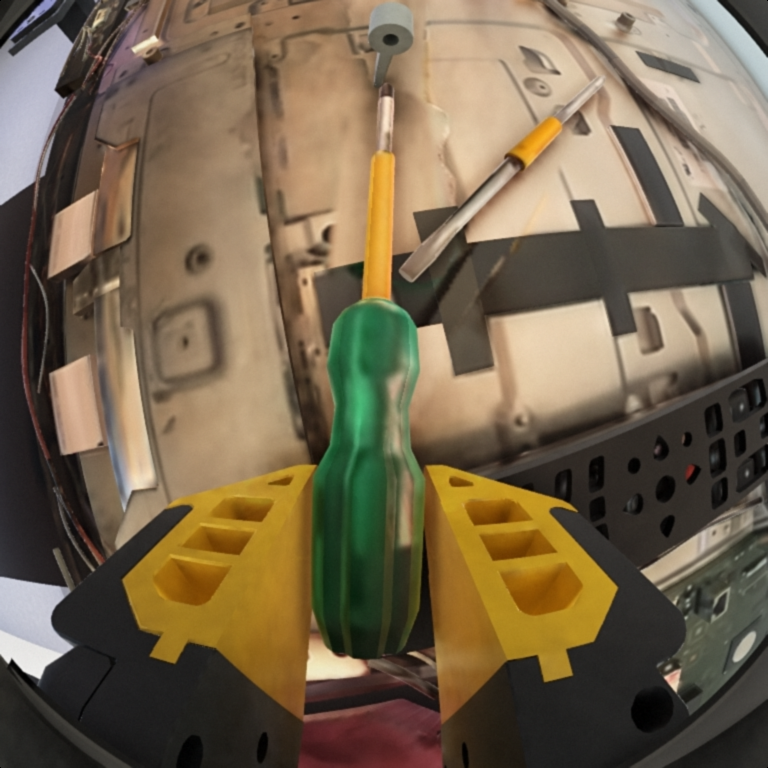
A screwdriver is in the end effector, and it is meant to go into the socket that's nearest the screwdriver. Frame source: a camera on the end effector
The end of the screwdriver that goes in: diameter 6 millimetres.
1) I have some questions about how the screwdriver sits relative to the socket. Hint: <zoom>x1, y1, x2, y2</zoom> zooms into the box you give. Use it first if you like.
<zoom>290, 10, 460, 180</zoom>
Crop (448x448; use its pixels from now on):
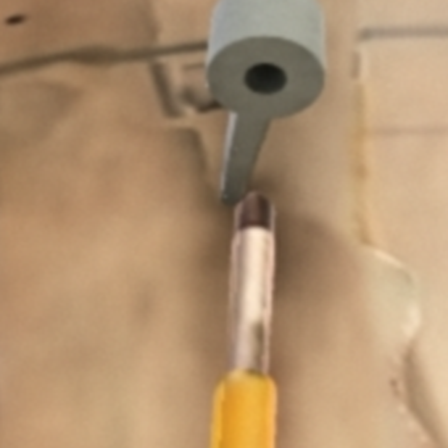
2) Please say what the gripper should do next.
Swing the screwdriver's tail end 10° away from the camera, pivoting on its leading end. Move the screwdriver 0.6 mm right and 12.2 mm toward the camera. Then guide it straight in.
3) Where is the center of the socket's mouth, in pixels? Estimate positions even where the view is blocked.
[265, 78]
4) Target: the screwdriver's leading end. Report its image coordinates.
[256, 196]
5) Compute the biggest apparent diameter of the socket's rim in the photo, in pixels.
44 px
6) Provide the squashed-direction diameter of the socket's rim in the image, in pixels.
31 px
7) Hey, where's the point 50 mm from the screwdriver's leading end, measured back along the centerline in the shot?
[244, 399]
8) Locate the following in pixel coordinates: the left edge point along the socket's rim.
[243, 78]
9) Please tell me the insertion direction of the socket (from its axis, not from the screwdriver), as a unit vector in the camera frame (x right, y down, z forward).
[0.03, -1.00, 0.04]
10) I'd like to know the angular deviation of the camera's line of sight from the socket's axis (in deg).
35°
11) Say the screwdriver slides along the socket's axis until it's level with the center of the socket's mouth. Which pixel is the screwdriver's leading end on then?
[259, 133]
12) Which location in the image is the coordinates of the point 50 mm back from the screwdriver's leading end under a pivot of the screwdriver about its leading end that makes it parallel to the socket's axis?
[244, 442]
